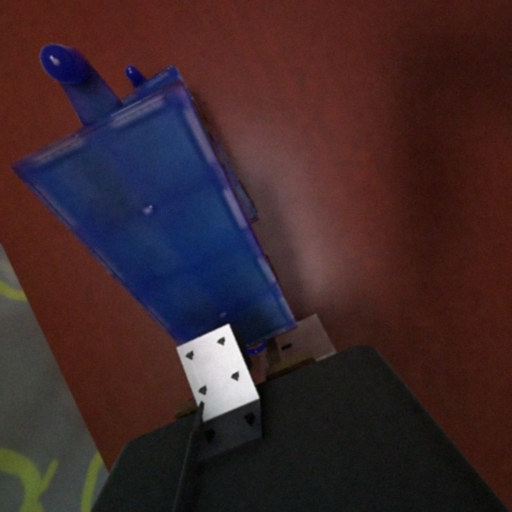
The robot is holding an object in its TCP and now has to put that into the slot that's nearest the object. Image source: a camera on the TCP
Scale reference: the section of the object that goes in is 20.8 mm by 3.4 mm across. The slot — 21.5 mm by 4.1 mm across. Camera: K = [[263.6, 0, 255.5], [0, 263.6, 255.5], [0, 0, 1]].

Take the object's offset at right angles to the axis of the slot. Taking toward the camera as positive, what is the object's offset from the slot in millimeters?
9.8 mm

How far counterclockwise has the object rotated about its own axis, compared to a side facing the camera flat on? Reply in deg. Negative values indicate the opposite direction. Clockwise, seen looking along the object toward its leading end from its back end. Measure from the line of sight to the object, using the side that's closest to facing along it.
-19

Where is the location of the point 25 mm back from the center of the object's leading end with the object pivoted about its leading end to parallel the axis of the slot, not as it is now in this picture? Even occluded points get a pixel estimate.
x=242, y=328

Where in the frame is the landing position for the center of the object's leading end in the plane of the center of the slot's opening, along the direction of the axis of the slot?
x=268, y=367

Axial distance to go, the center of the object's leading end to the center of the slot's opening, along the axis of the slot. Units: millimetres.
17.2 mm

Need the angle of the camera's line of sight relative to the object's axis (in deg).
39 degrees

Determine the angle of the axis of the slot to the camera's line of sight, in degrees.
52 degrees

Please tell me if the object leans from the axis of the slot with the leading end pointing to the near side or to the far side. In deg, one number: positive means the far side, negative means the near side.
15

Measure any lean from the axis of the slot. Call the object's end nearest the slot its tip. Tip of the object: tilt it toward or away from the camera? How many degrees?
Toward, 15°

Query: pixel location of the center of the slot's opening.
x=279, y=350

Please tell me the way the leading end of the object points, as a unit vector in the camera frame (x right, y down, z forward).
[0.37, 0.75, 0.55]

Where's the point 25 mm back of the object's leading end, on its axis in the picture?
x=245, y=333

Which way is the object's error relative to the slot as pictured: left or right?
Left

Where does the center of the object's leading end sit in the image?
x=258, y=352

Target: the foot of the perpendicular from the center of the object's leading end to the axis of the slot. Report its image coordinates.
x=269, y=335
